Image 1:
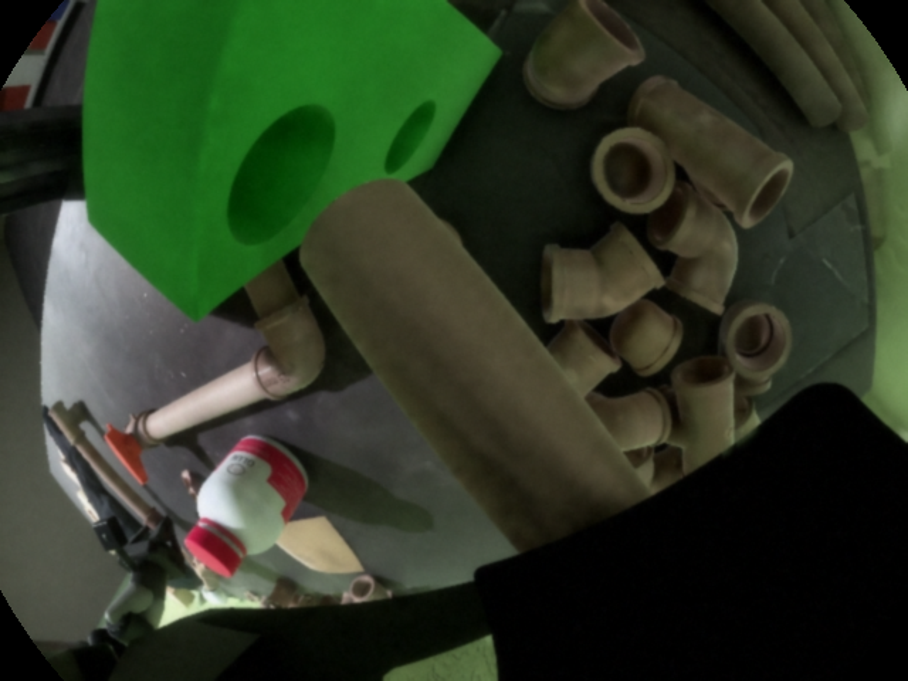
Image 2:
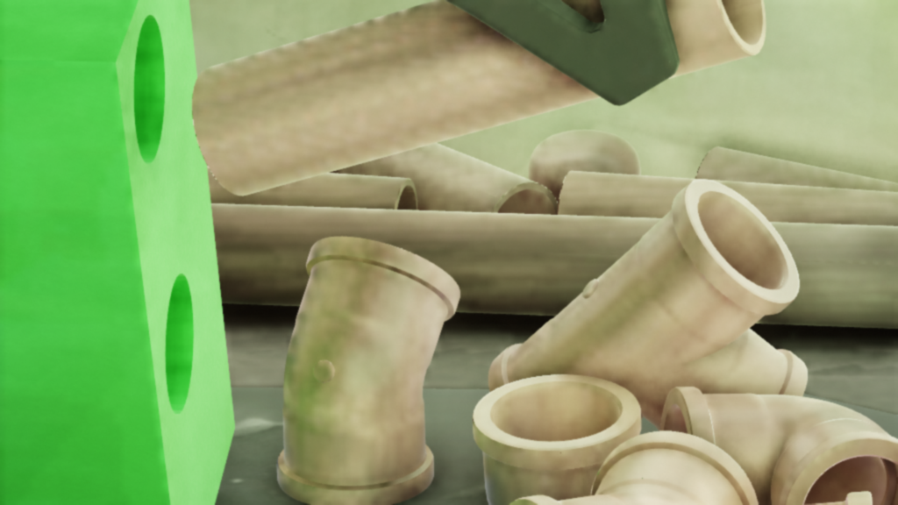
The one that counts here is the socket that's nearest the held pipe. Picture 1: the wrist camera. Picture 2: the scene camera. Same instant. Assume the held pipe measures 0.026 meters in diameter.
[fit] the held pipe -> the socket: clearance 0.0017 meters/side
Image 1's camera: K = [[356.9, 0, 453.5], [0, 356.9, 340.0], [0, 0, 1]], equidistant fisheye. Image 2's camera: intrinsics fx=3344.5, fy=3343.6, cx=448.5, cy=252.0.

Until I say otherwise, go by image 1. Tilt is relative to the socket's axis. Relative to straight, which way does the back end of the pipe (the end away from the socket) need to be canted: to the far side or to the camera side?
Far side

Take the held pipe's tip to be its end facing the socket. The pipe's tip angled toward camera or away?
away

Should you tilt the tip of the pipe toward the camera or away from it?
toward

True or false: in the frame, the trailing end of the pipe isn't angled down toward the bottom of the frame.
False

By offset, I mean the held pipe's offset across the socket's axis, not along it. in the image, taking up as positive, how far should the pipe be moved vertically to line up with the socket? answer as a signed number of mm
+1 mm

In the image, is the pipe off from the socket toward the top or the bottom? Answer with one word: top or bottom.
bottom

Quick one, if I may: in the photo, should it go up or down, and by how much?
Up, 1 mm

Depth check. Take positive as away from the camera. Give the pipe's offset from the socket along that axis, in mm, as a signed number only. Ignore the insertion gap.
+8

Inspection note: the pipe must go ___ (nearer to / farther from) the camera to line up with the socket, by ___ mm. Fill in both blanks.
Nearer to, 8 mm
